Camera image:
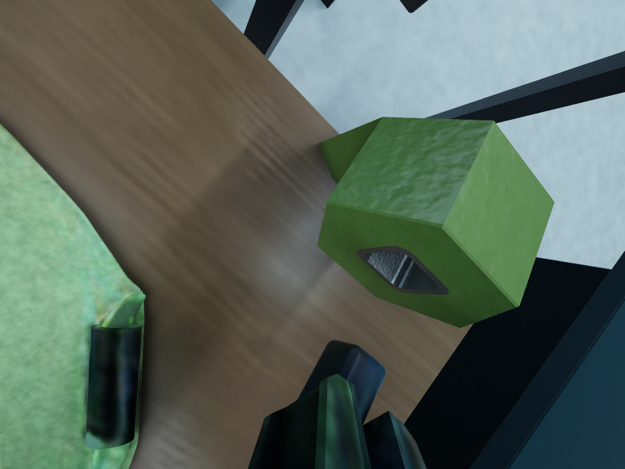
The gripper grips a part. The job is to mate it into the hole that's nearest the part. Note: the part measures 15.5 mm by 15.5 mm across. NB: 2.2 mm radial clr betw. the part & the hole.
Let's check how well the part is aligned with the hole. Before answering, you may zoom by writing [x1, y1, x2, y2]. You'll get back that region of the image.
[280, 220, 460, 400]
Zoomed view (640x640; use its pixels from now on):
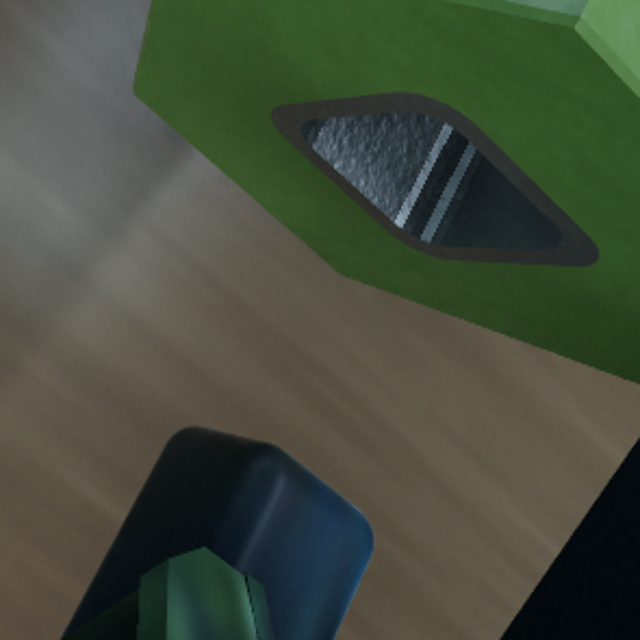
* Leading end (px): (281, 467)
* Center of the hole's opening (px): (426, 184)
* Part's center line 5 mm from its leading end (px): (254, 520)
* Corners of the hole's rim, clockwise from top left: (284, 122), (435, 108), (582, 251), (419, 245)
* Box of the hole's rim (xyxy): [284, 108, 582, 251]
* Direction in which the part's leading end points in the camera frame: [0.50, -0.77, 0.40]
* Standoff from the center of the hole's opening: 27 mm
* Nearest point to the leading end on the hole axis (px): (289, 453)
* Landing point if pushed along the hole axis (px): (411, 211)

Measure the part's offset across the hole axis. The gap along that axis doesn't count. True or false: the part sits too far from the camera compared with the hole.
True

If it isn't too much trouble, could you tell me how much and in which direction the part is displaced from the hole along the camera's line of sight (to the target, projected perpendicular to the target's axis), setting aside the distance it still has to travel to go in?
7 mm away from the camera

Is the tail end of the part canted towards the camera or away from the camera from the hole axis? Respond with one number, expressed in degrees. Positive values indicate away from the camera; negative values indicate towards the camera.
-1
